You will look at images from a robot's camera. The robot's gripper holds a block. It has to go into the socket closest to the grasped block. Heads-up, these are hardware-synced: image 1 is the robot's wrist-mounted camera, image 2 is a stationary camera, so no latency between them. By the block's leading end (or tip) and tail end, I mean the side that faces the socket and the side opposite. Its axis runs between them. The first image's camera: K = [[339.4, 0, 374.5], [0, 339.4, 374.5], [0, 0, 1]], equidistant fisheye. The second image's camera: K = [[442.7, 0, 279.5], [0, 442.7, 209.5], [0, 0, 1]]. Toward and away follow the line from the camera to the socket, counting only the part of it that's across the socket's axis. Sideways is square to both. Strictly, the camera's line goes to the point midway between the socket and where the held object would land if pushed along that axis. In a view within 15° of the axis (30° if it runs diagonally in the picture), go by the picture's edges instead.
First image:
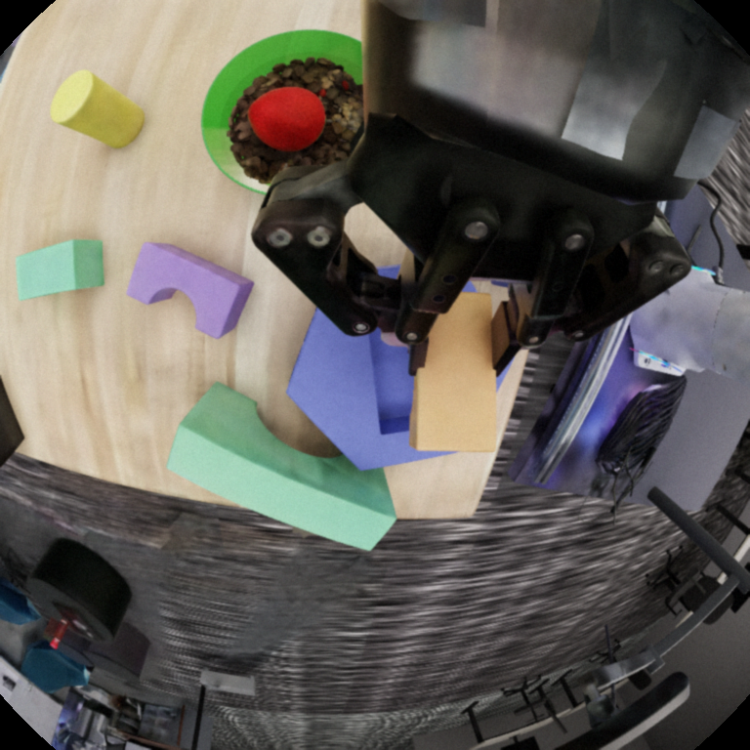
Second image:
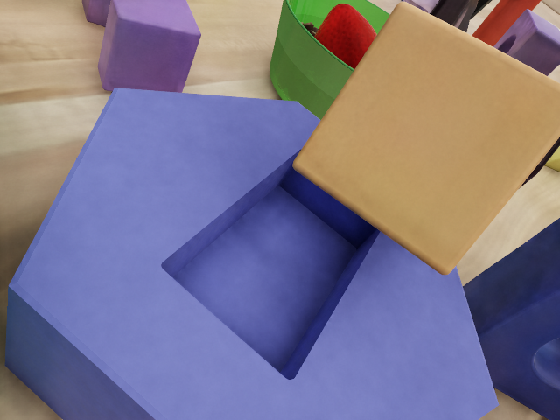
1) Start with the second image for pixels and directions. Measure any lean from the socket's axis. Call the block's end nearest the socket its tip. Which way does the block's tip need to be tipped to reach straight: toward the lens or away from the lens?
Away from the lens, by 28°.
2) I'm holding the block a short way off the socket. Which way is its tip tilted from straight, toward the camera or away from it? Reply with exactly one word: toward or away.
toward
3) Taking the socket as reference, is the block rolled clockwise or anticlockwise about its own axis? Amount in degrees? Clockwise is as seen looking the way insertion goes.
9 degrees clockwise
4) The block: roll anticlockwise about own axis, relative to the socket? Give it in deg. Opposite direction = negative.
-9
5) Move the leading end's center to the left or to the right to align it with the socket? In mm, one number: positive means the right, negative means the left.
-15.5
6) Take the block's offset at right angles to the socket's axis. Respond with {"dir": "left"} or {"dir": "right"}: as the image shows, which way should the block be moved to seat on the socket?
{"dir": "left"}
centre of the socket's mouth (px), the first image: (407, 374)
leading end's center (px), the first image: (442, 380)
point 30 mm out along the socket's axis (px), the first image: (418, 392)
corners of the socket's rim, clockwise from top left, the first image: (365, 315), (435, 306), (441, 424), (380, 435)
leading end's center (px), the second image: (388, 214)
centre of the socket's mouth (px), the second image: (297, 237)
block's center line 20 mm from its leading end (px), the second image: (432, 153)
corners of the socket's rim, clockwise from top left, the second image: (157, 266), (301, 146), (390, 217), (291, 382)
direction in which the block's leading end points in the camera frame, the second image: [-0.53, 0.82, 0.22]
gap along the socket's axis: 25.7 mm
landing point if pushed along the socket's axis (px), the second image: (340, 264)
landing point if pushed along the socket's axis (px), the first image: (430, 366)
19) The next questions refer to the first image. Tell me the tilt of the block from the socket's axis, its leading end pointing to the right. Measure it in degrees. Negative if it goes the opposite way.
8
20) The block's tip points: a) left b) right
b
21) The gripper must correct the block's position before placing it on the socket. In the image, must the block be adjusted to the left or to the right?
To the left
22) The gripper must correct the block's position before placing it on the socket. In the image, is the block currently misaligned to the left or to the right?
To the right
